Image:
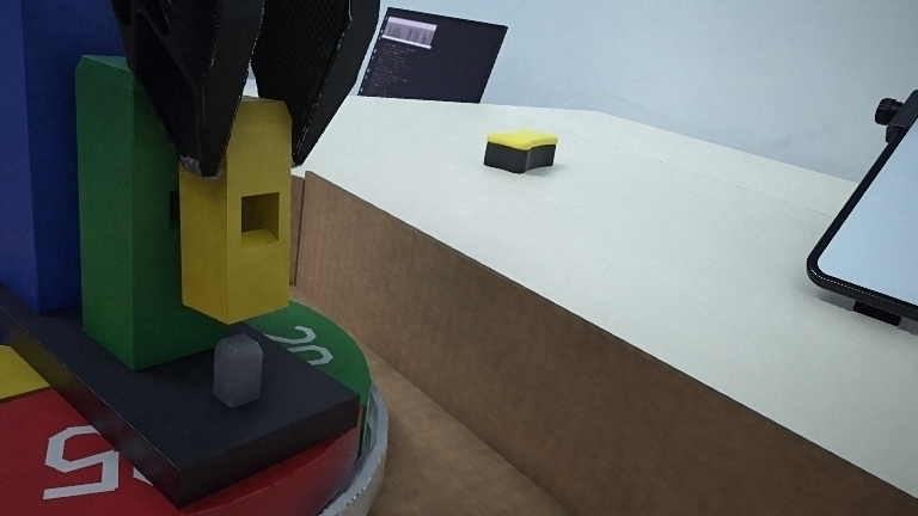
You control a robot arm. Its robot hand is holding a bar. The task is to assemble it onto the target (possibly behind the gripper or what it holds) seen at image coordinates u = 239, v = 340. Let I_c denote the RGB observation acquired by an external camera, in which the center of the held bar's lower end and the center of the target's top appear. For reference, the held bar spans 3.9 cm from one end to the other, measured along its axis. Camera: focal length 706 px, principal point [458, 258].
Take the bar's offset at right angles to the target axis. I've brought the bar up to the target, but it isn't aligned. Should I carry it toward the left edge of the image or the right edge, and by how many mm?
The right edge, 1 mm
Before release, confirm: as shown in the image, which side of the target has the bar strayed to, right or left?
Left
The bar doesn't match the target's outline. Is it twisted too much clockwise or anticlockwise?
anticlockwise
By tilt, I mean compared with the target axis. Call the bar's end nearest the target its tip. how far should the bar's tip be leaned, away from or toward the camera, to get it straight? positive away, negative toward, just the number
+4°
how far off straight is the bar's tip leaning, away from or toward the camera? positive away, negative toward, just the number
-4°
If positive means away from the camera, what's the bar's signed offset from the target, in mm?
+3 mm
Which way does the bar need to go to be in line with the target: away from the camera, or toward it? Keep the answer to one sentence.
It needs to go toward the camera.
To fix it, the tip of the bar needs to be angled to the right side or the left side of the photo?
It needs to be angled to the left side.
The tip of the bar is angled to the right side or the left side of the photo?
It is angled to the right side.
